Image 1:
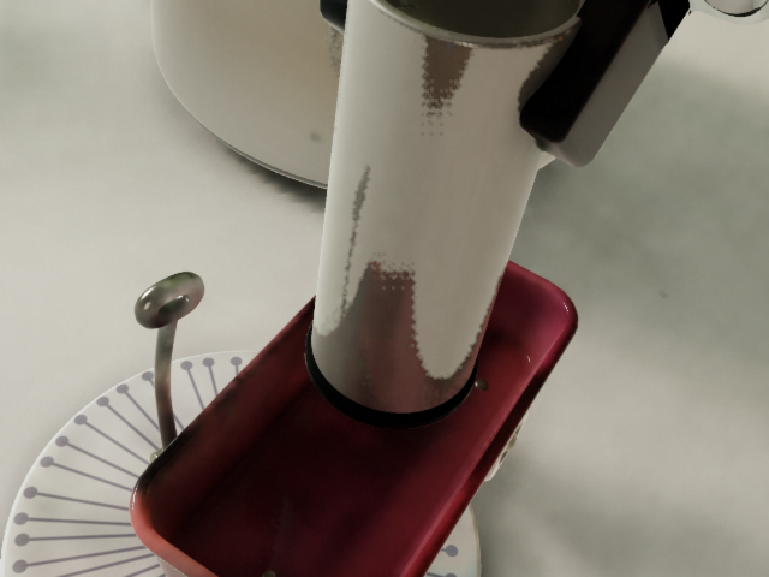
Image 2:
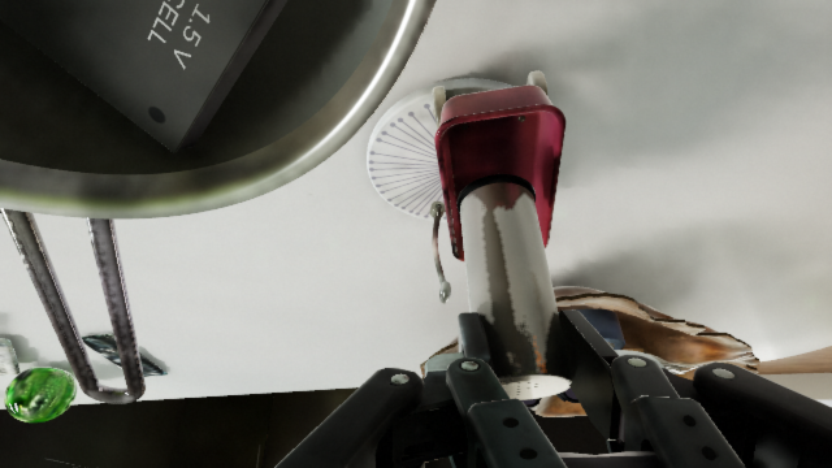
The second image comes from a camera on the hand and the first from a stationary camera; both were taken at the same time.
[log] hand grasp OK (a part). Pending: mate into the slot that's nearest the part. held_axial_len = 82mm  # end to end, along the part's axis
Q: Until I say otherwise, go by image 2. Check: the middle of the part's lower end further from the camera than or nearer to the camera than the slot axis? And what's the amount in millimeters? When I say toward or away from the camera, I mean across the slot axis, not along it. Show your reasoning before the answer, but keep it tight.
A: Image 2: leading end at (495, 198), slot at (500, 200)
Image 1: leading end at (390, 358), slot at (384, 392)
Let g be the gap along the axis, d the offset away from image 2's camera, and s the offset to the right in image 2
s ≈ -1.9 mm
In image 2 it looks -1.0 mm out along the axis: 0.78 g + 0.62 d = -1.0
In image 1 it looks 6.9 mm out along the axis: 0.61 g - 0.77 d - 0.2 s = 6.9
Solving: g = 3.3 mm, d = -5.8 mm
=> 5.8 mm nearer
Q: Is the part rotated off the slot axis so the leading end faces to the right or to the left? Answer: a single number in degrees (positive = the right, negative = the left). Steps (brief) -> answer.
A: Leading end at (495, 198)
50 mm back along its center line: (511, 302)
If it were straight, that would be at (512, 301)
The difference has a component of 1.5 px to the left
At about 2.7 px/mm, that's 1.5 / 2.7 = 0.6 mm
Its back end leans asin(0.6 / 50) = 1° that way, so its leading end points to the right
=> 1
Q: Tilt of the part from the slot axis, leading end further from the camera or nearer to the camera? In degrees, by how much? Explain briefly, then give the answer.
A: If it were straight, the part would be seen about 51° from end-on
It's seen about 52° from end-on
Its back end leans 52 - 51 = 1° further from the camera, so its leading end points nearer to the camera
=> 1° nearer
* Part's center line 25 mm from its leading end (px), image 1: (409, 271)
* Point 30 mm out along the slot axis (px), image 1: (409, 288)
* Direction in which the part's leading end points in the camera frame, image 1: [-0.13, 0.67, 0.73]
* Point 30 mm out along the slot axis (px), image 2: (509, 256)
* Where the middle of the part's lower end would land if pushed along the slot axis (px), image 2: (494, 193)
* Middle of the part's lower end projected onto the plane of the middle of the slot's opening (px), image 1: (388, 368)
